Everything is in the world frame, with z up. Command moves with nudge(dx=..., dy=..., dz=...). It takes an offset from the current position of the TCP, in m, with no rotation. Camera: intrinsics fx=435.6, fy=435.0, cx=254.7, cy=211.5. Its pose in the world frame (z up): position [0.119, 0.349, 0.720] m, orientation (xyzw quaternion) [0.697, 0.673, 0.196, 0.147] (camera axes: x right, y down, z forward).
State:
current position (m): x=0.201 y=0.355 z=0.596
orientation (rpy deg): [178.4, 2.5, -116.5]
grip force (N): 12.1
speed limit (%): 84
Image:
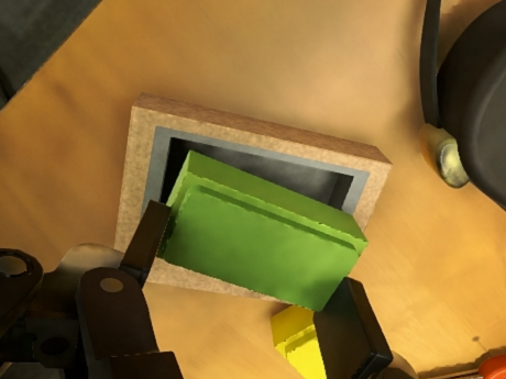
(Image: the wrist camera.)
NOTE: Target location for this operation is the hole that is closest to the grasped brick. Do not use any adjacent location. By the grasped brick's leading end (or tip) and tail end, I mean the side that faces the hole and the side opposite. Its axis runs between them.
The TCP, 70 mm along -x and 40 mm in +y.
nudge(dx=-0.070, dy=0.040, dz=0.000)

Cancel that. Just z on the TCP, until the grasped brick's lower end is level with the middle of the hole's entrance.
nudge(dx=0.000, dy=0.000, dz=-0.003)
